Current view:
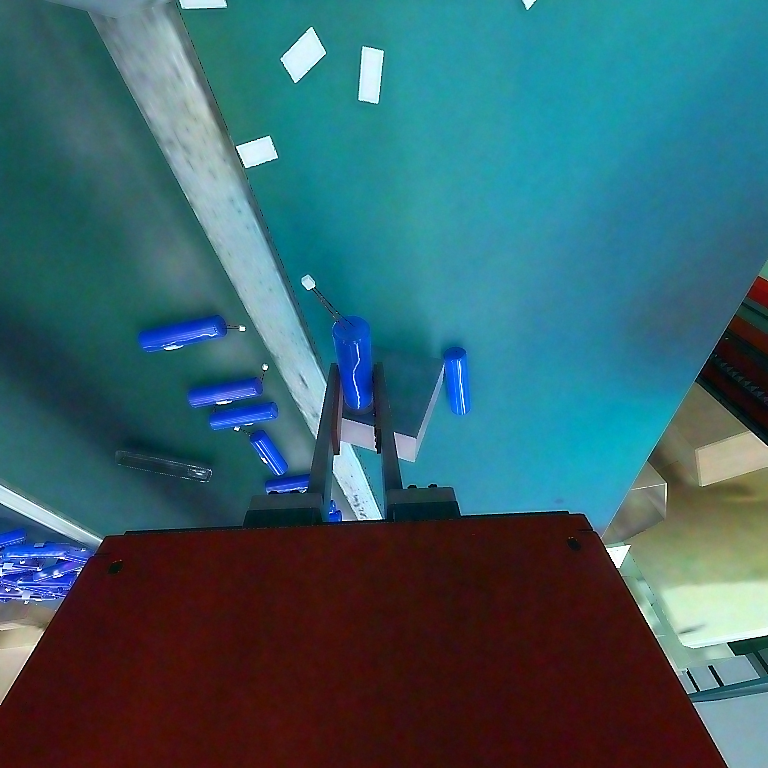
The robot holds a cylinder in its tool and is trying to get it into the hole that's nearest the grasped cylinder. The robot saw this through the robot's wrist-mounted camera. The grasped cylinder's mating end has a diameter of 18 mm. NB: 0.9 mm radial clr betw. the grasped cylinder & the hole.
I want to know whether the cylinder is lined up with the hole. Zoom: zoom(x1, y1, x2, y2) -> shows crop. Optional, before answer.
zoom(270, 270, 430, 430)
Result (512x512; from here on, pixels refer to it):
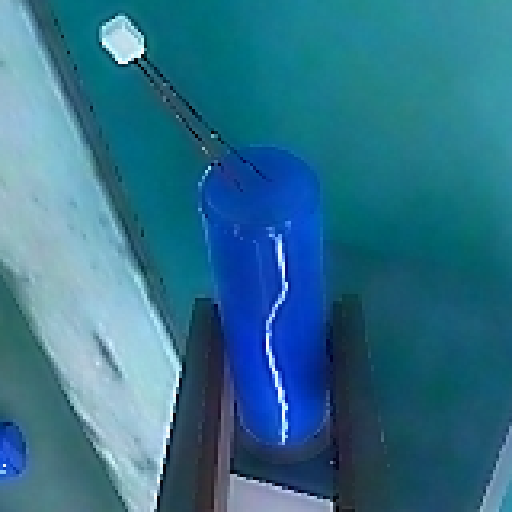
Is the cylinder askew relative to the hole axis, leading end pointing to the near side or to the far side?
far side
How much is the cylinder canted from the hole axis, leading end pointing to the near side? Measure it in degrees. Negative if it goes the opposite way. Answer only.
-16
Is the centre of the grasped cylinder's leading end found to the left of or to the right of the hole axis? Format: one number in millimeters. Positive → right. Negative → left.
-0.4
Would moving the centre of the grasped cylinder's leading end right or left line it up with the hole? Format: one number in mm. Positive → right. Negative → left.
0.4
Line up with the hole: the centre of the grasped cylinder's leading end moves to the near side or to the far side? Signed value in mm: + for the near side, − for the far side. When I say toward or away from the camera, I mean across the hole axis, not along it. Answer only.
0.3
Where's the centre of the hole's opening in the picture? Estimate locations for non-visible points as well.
(287, 427)
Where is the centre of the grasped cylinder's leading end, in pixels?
(283, 408)
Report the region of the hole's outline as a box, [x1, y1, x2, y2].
[238, 393, 336, 463]
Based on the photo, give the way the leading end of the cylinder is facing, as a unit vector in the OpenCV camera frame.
[0.00, 0.53, 0.85]
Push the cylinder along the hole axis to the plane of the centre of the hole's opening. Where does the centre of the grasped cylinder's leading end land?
(285, 426)
